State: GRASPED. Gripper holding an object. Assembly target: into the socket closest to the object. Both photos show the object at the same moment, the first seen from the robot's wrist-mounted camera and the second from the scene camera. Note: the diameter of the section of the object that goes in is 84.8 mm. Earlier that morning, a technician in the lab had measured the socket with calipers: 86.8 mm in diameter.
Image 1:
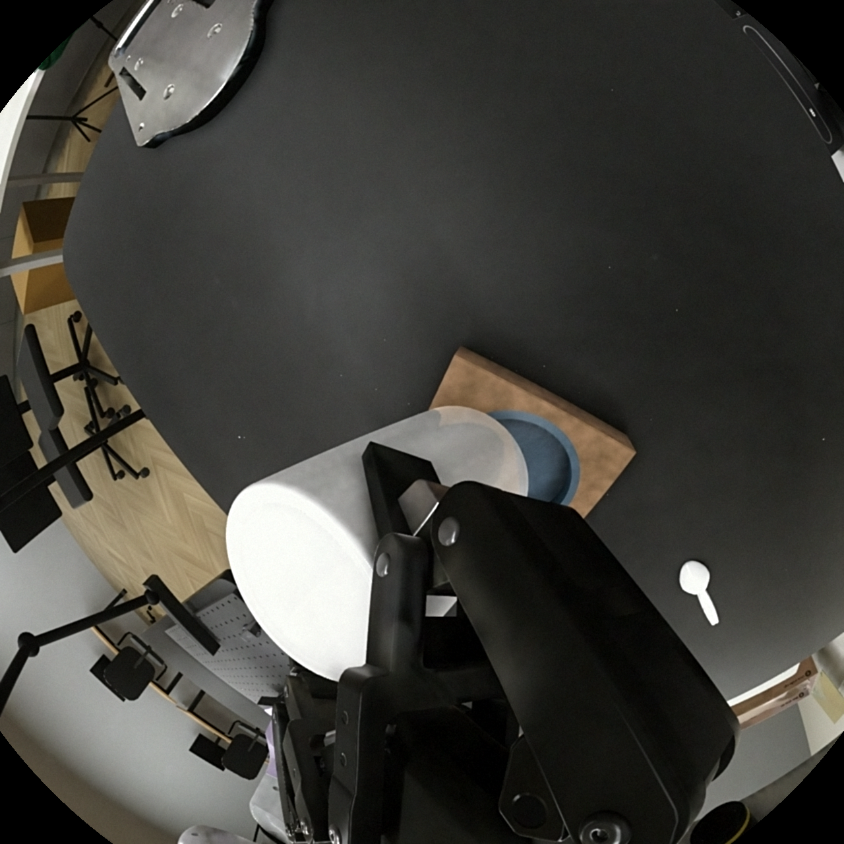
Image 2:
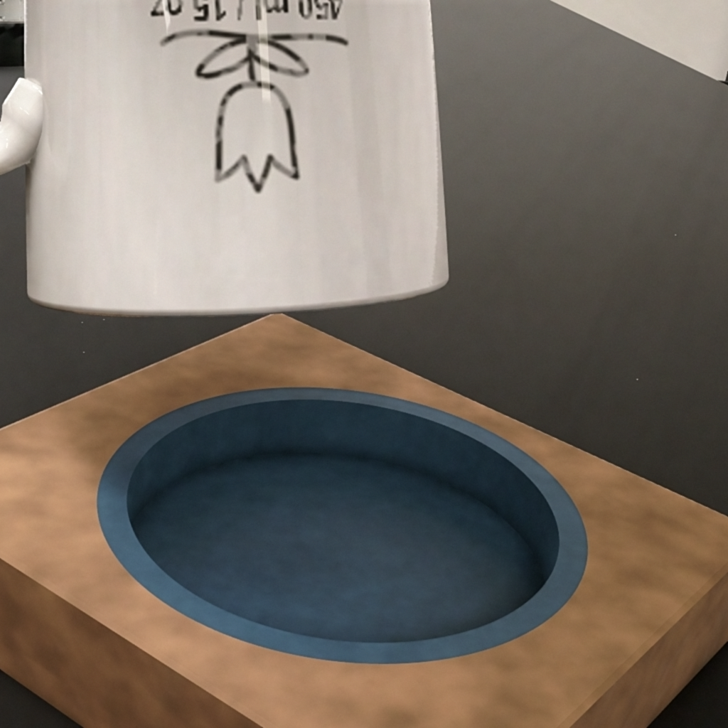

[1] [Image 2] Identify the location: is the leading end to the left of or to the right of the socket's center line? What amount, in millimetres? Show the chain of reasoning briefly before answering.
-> Leading end at (240, 289), socket at (345, 505)
Gap along the axis ≈ 33.7 mm
Pushed straight in, it lands at (227, 432)
Its miss has a component of 125.5 px to the left
Scale that way ≈ 4.82 px/mm
Offset = 125.5 / 4.82 = 26.0 mm
=> left, 26.0 mm

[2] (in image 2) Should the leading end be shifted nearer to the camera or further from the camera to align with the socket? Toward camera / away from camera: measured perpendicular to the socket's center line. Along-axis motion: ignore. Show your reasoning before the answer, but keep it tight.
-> Image 2: leading end at (240, 289), socket at (345, 505)
Image 1: leading end at (455, 479), socket at (507, 478)
Let g be the gap along the axis, d the offset away from image 2's camera, and s the offset to the right in image 2
s ≈ -26.0 mm
In image 2 it looks 40.5 mm out along the axis: 0.84 g + 0.54 d + 0.03 s = 40.5
In image 1 it looks 2.5 mm out along the axis: 0.54 g - 0.83 d - 0.14 s = 2.5
Solving: g = 34.0 mm, d = 23.5 mm
=> nearer

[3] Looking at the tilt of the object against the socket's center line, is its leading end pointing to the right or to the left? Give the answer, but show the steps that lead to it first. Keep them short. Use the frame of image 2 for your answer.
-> Leading end at (240, 289)
50 mm back along its center line: (229, 38)
If it were straight, that would be at (263, 49)
The difference has a component of 39.3 px to the left
At about 5.2 px/mm, that's 39.3 / 5.2 = 7.6 mm
Its rear end leans asin(7.6 / 50) = 9° that way, so its leading end points to the right
=> right

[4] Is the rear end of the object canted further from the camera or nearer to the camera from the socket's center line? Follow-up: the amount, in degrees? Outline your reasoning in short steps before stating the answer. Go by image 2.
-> If it were straight, the object would be seen about 65° from end-on
It's seen about 83° from end-on
Its rear end leans 83 - 65 = 18° further from the camera, so its leading end points nearer to the camera
=> further, 18 degrees
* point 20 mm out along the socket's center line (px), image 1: (506, 495)
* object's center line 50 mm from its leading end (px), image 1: (416, 509)
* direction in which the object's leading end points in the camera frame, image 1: [0.44, -0.13, 0.89]
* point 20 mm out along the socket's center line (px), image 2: (357, 419)
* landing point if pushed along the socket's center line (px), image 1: (463, 451)

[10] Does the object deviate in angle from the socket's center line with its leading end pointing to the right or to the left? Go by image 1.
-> right

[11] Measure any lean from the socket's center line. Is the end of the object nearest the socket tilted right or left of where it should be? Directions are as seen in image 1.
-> right
